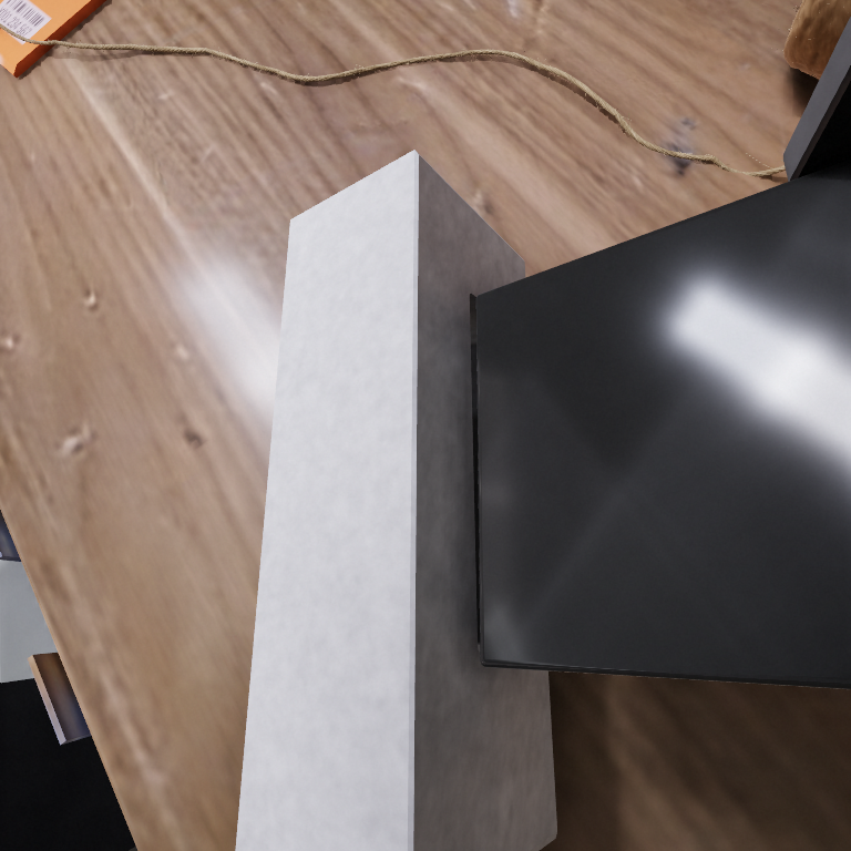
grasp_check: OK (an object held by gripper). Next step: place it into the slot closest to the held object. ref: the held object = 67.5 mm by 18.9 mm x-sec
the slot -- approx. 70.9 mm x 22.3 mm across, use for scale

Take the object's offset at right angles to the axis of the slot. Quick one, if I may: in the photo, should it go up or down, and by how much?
Up, 1 mm
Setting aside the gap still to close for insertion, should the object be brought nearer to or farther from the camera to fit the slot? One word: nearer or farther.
farther
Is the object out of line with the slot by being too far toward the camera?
Yes
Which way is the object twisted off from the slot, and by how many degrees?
Clockwise, 2°
